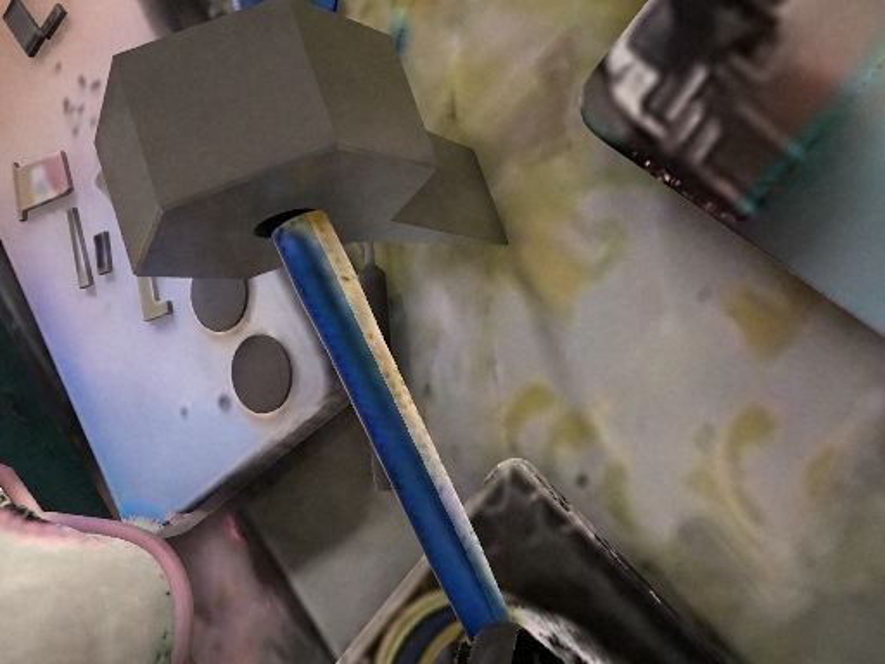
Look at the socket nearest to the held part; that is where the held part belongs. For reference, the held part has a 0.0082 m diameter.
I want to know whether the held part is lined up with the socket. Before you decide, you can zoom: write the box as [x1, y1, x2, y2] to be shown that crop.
[90, 80, 470, 460]
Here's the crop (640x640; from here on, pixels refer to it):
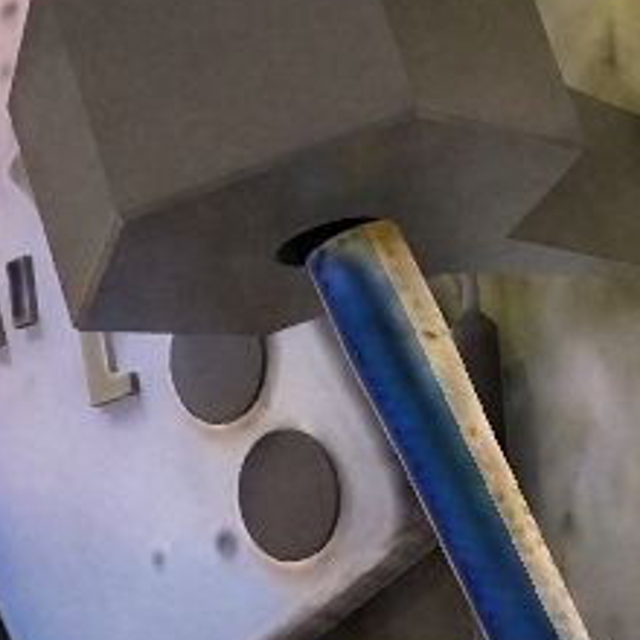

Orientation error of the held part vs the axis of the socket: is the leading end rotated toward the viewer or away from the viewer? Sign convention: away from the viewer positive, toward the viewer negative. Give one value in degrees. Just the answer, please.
-3

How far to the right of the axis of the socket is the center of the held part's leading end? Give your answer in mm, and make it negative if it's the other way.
+1.5

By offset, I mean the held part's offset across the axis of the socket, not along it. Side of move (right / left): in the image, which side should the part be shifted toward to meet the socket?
Left
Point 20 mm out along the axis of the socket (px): x=403, y=458

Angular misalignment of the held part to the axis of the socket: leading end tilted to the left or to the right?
Left

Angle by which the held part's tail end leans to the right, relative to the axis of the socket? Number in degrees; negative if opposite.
+7

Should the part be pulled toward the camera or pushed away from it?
pushed

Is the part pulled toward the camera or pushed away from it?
pulled
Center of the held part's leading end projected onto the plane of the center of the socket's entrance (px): x=339, y=209
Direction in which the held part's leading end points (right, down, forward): [-0.43, -0.89, 0.10]
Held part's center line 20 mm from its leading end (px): x=454, y=463
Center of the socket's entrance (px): x=331, y=242
